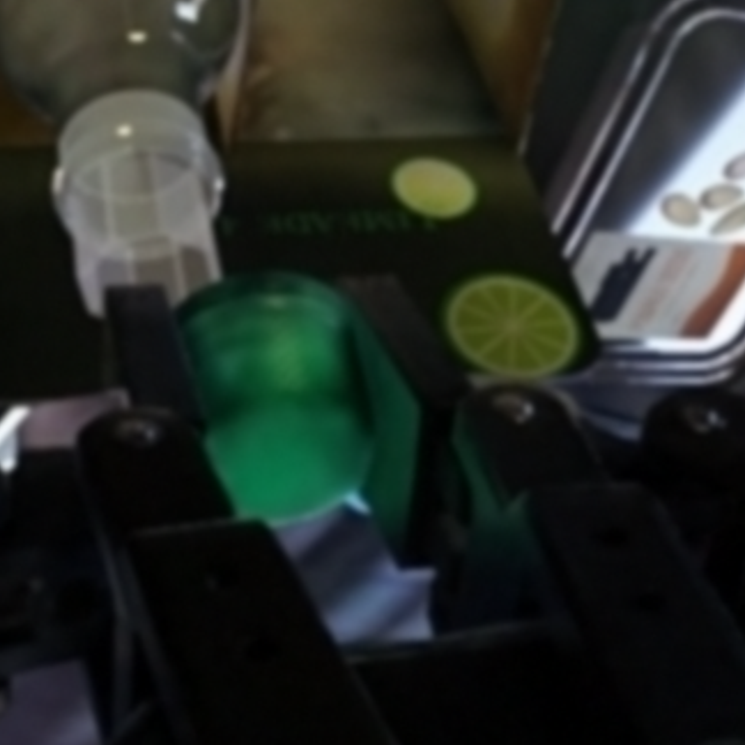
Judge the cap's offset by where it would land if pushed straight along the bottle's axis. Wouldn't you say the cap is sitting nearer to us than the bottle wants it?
Yes
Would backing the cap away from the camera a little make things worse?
No
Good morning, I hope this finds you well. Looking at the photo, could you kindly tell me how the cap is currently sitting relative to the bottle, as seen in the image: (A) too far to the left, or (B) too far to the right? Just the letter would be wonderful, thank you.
B
